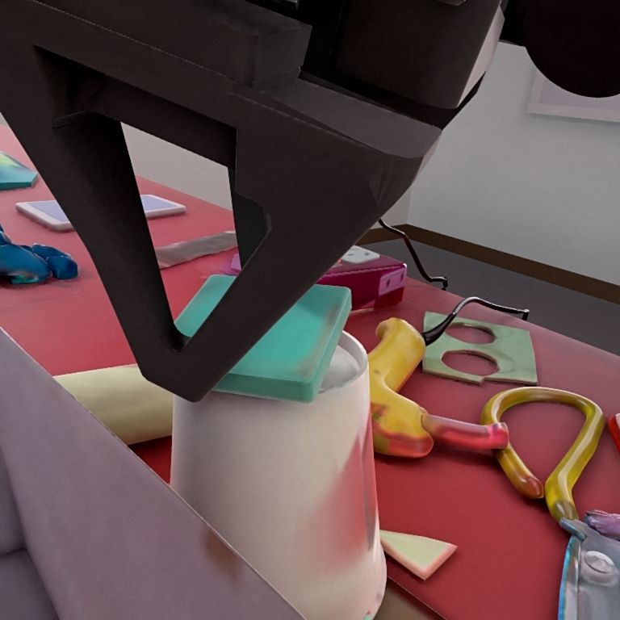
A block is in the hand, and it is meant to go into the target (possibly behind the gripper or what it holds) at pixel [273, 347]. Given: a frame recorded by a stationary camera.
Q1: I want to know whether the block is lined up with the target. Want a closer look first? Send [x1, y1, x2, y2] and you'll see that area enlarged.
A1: [120, 150, 470, 500]
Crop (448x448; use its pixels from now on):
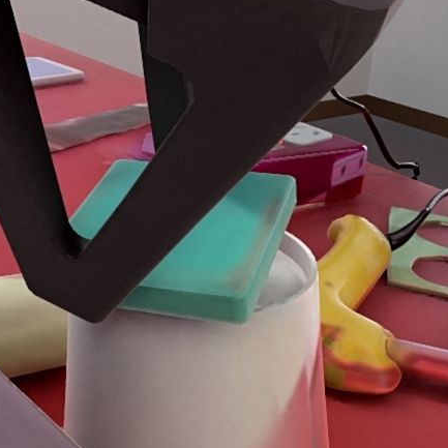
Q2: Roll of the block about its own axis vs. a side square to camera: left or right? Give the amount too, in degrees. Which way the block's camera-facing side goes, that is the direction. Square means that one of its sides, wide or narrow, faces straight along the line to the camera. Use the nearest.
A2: 15.6° left
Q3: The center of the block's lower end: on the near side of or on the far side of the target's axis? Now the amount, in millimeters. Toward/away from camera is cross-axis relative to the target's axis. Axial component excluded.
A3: 10 mm to the near side
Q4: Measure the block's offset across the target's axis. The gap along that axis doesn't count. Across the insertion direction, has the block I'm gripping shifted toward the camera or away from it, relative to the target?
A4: It has shifted toward the camera.
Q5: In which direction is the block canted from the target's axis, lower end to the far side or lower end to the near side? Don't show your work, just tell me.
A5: far side
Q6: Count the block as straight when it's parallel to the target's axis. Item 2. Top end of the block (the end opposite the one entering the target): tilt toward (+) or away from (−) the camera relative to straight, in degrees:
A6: 8.7°
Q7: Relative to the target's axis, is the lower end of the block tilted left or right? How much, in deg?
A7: 3.7° right
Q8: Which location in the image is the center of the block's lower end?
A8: (183, 244)
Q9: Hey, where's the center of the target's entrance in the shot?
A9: (196, 253)
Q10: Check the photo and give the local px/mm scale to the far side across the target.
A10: 2.0
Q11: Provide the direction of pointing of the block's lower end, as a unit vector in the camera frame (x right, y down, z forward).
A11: [-0.02, 0.86, 0.51]
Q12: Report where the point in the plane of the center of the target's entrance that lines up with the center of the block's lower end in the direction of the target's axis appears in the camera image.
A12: (181, 274)
